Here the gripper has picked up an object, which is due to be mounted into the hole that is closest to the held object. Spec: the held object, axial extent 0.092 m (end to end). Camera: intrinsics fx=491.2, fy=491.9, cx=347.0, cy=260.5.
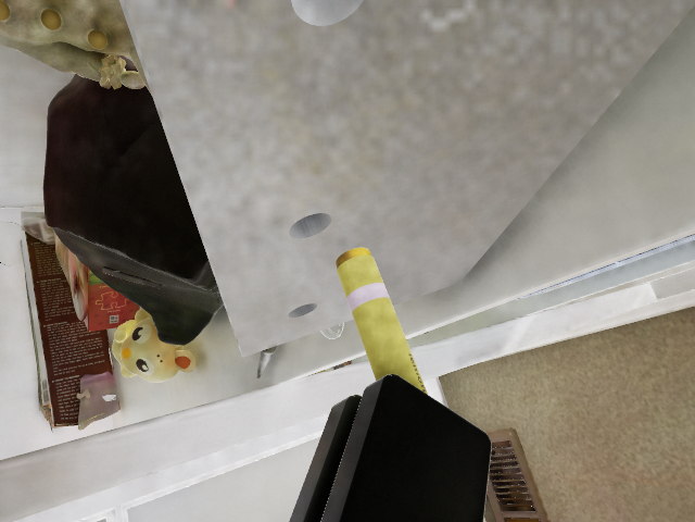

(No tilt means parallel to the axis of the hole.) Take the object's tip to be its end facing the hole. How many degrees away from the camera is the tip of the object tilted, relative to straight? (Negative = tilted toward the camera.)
2°
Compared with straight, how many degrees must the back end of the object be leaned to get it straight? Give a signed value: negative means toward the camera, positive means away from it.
+2°
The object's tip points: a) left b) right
b
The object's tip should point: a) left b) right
a
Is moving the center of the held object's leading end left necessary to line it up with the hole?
Yes
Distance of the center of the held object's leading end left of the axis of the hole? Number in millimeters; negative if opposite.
-5.5
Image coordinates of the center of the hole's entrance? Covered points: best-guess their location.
[310, 226]
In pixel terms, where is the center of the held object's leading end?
[351, 256]
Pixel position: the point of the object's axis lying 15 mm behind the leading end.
[377, 324]
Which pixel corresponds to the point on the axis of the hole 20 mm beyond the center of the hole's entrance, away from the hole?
[345, 313]
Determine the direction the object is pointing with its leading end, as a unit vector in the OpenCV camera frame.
[-0.32, -0.86, 0.39]
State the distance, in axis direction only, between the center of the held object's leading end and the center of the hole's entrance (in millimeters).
9.5
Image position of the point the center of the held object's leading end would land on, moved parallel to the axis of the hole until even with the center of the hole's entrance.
[335, 216]
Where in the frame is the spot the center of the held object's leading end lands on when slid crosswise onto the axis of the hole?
[326, 266]
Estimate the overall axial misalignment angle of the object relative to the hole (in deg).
3
